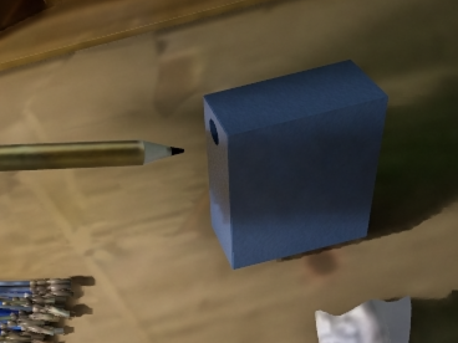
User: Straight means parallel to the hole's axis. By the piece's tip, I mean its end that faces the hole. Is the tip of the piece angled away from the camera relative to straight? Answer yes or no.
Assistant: yes

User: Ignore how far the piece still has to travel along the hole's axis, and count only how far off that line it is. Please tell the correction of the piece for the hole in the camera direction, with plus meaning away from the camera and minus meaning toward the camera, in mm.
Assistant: +4.5 mm

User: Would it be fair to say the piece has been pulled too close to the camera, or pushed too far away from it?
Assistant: pulled

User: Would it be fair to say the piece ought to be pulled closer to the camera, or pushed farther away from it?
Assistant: pushed

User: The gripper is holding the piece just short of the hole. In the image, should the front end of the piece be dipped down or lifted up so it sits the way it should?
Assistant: up

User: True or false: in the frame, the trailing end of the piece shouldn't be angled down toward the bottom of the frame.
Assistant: False

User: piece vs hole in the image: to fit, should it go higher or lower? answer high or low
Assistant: high

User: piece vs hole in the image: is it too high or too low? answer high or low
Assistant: low

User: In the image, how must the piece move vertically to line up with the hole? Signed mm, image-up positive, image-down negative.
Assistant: +3.7 mm
